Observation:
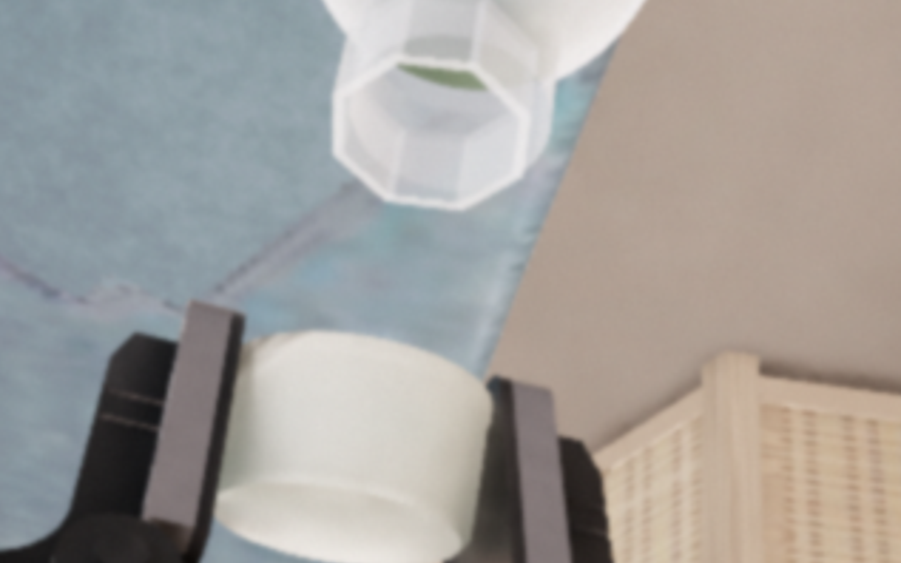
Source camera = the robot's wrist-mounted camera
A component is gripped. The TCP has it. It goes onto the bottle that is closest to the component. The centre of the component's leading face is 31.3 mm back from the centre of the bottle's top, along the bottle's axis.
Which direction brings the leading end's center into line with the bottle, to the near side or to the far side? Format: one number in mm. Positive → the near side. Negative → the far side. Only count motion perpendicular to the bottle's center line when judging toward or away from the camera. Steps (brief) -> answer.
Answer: Leading end at (358, 389), bottle at (430, 135)
Gap along the axis ≈ 31.3 mm
Pushed straight on, it lands at (392, 206)
Its miss has a component of 76.5 px to the far side
Scale that way ≈ 5.77 px/mm
Offset = 76.5 / 5.77 = 13.3 mm
Answer: 13.3
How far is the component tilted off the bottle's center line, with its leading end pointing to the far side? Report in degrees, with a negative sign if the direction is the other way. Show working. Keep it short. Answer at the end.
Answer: Leading end at (358, 389)
10 mm back along its center line: (345, 469)
If it were straight, that would be at (346, 457)
The difference has a component of 15.4 px to the far side
At about 5.23 px/mm, that's 15.4 / 5.23 = 2.9 mm
Its rear end leans asin(2.9 / 10) = 17° that way, so its leading end points to the near side
Answer: -17
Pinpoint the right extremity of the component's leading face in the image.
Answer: (491, 411)
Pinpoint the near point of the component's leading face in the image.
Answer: (367, 335)
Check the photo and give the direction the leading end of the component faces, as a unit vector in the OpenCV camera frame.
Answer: [0.15, -0.89, 0.42]
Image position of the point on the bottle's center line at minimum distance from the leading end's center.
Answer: (398, 320)
